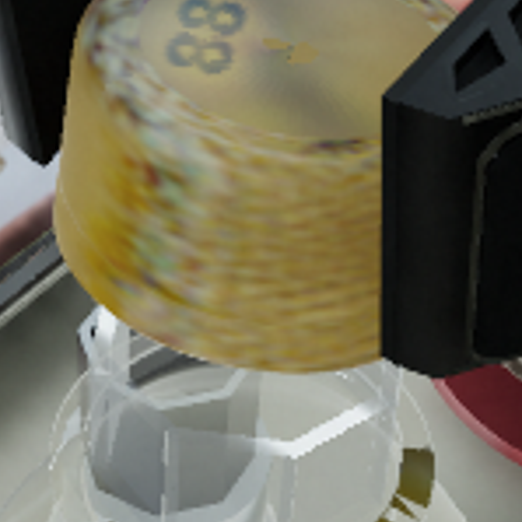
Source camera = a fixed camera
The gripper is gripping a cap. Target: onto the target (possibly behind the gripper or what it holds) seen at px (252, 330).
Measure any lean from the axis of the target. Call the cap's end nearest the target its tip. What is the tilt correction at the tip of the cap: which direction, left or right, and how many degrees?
Right, 4°
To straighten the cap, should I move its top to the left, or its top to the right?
Top to the left
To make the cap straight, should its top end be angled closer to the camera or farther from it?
It should be angled closer to the camera.
